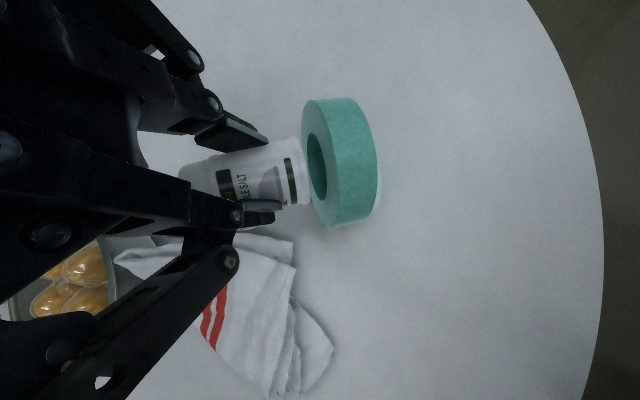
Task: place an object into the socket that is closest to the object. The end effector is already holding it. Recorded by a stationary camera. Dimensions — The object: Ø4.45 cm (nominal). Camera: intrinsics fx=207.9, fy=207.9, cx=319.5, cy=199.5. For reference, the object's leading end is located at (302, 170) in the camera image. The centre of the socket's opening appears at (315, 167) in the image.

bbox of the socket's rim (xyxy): [306, 132, 326, 200]
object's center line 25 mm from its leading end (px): (264, 177)
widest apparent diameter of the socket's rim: 69 px
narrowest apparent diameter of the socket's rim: 17 px
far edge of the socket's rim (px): (308, 169)
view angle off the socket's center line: 76.4°
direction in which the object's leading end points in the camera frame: [0.96, -0.20, 0.18]
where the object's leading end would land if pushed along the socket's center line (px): (314, 168)

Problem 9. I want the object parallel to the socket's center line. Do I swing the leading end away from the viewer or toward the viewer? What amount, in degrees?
2.5° away

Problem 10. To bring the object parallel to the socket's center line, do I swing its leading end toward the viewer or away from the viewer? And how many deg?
2.5° away

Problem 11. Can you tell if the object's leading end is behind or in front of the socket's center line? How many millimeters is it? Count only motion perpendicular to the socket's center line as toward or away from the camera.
Unclear from this view: probably between 1 mm in front and 11 mm behind. I'd look again from closer, or from another side.
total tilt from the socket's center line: 2.5°
